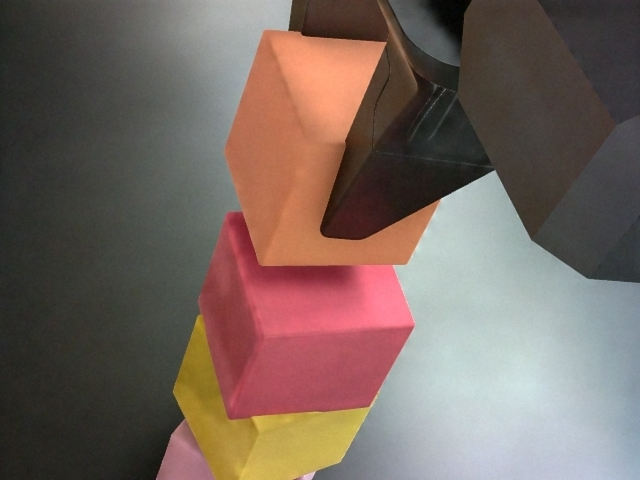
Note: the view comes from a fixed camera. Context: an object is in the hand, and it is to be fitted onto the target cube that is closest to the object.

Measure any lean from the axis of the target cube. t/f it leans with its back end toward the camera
false

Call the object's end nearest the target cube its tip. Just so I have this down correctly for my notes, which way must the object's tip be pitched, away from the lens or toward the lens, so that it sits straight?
Away

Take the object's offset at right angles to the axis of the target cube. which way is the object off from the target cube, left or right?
left

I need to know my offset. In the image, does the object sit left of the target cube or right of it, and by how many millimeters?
Left of it, 6 mm

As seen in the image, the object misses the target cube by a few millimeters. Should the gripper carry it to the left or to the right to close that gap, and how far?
To the right, 6 mm

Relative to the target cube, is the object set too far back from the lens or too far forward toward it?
Too far back from the lens, 7 mm.

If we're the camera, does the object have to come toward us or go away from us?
toward us
